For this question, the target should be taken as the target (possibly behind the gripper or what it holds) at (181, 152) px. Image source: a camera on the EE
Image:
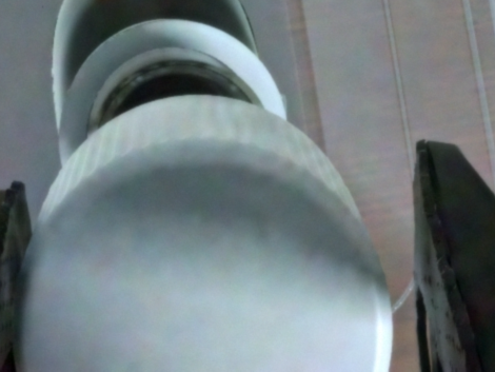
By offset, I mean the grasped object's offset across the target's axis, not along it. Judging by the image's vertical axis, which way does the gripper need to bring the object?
Up
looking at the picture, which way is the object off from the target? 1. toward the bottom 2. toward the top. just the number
1
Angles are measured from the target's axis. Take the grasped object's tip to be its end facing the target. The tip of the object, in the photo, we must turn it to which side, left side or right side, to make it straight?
left
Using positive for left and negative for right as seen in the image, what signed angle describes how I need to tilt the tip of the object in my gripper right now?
4°
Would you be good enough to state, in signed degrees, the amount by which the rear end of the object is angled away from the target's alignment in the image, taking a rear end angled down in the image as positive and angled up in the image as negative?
+7°
